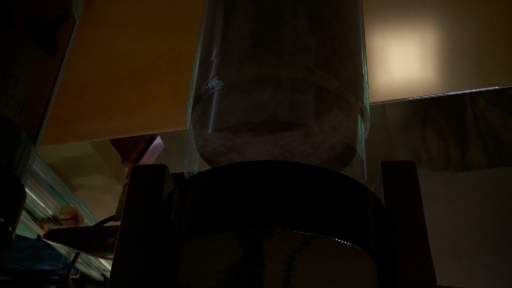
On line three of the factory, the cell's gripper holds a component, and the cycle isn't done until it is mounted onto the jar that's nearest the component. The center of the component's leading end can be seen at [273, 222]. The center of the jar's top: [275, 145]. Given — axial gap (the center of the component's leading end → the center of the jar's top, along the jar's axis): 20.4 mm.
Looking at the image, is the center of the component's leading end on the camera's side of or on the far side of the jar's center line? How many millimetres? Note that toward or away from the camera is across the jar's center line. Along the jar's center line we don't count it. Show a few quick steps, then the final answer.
Leading end at [273, 222], jar at [275, 145]
Gap along the axis ≈ 20.4 mm
Pushed straight on, it lands at [277, 139]
Its miss has a component of 5.5 px towards the camera
Scale that way ≈ 2.65 px/mm
Offset = 5.5 / 2.65 = 2.1 mm
Answer: 2.1 mm to the camera's side
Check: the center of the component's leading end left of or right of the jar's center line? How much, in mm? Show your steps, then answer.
Leading end at [273, 222], jar at [275, 145]
Gap along the axis ≈ 20.4 mm
Pushed straight on, it lands at [277, 139]
Its miss has a component of 1.0 px right
Scale that way ≈ 4.51 px/mm
Offset = 1.0 / 4.51 = 0.2 mm
Answer: 0.2 mm right
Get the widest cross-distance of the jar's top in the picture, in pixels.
165
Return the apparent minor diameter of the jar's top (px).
97
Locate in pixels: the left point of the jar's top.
[193, 141]
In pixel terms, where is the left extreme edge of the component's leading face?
[162, 217]
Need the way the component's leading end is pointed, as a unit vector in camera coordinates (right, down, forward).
[0.05, -0.81, 0.59]
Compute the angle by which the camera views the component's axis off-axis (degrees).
61
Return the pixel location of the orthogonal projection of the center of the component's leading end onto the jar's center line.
[272, 226]
